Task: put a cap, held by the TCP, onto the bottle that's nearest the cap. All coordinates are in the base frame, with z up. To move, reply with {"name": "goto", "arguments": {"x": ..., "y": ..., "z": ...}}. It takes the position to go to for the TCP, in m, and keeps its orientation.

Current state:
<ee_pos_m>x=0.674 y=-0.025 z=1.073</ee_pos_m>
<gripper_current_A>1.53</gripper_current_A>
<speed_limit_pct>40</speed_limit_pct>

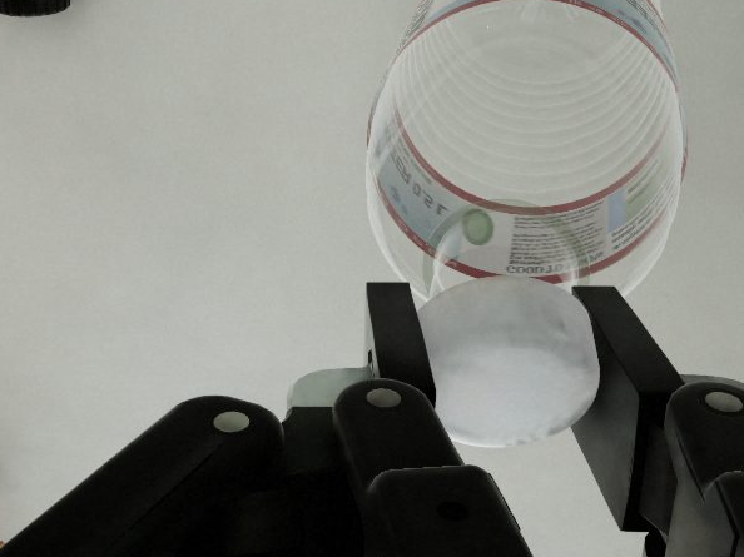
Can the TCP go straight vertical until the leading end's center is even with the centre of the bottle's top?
{"name": "goto", "arguments": {"x": 0.674, "y": -0.025, "z": 1.065}}
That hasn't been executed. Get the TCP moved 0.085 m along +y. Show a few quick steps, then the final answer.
Now at x=0.674 y=-0.025 z=1.073
Move by x=0.000 y=0.085 z=0.000
x: 0.674 + 0.000 = 0.674
y: -0.025 + 0.085 = 0.060
z: 1.073 + 0.000 = 1.073
Final answer: {"name": "goto", "arguments": {"x": 0.674, "y": 0.060, "z": 1.073}}
